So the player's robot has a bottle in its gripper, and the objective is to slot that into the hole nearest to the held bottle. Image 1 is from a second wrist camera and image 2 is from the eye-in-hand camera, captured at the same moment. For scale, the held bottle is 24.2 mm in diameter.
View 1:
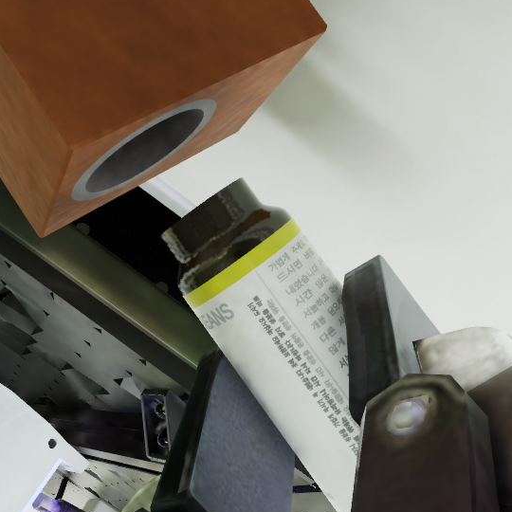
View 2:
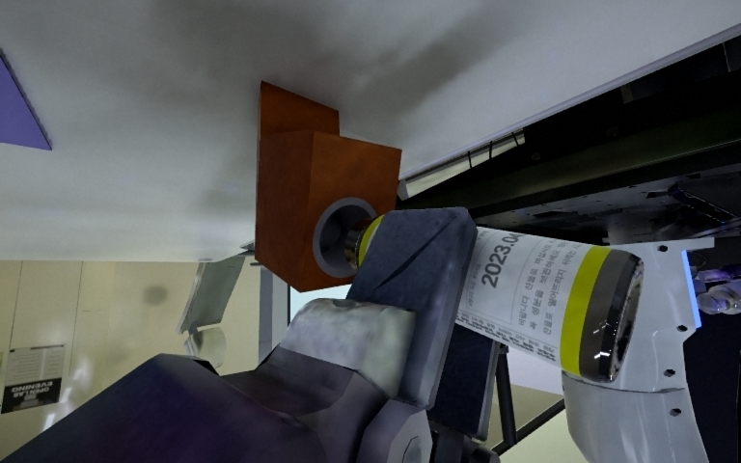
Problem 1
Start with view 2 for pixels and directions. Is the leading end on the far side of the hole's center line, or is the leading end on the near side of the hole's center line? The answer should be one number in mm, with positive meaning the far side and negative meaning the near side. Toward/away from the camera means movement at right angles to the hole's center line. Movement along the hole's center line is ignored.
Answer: -4
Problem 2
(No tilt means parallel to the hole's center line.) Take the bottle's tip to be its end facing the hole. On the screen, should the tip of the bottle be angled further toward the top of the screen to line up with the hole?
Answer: Yes
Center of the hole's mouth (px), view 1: (145, 152)
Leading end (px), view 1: (201, 207)
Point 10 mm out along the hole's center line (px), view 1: (175, 196)
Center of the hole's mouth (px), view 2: (349, 238)
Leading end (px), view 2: (365, 244)
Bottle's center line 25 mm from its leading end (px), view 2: (423, 261)
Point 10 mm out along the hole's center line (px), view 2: (365, 244)
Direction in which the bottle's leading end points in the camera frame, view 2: [-0.66, -0.16, 0.73]
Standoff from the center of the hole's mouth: 15 mm
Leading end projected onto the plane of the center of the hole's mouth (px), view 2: (341, 235)
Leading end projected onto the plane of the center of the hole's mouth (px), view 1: (156, 140)
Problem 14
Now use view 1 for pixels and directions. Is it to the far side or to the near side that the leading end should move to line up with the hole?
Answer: Far side
